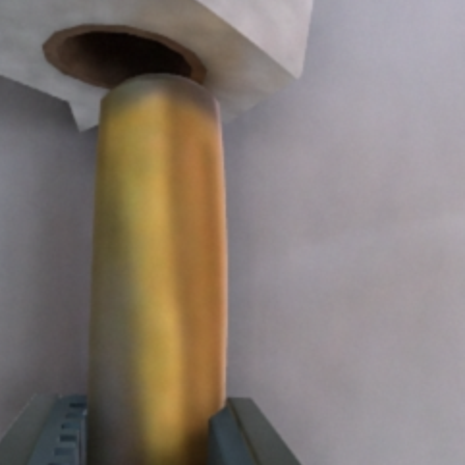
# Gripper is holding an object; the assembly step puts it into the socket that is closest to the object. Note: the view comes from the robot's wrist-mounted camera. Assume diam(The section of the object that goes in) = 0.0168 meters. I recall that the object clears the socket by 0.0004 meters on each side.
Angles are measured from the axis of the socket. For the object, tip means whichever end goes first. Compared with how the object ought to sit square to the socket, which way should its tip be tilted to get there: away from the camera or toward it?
Toward it
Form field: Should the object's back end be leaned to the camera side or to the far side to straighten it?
The back end should be leaned 2° to the far side.
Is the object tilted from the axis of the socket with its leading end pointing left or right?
Left
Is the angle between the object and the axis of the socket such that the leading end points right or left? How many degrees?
7 deg left
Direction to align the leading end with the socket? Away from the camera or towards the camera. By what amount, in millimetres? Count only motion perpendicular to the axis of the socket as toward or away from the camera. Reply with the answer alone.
4 mm towards
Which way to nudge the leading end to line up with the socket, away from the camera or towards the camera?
Towards
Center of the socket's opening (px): [124, 62]
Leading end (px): [162, 88]
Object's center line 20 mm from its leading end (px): [154, 223]
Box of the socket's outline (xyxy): [56, 31, 191, 89]
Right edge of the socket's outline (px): [192, 76]
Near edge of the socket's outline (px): [128, 33]
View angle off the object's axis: 65 deg
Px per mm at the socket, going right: 7.8
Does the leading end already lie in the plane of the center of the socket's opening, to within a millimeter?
Yes
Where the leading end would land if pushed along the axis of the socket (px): [163, 82]
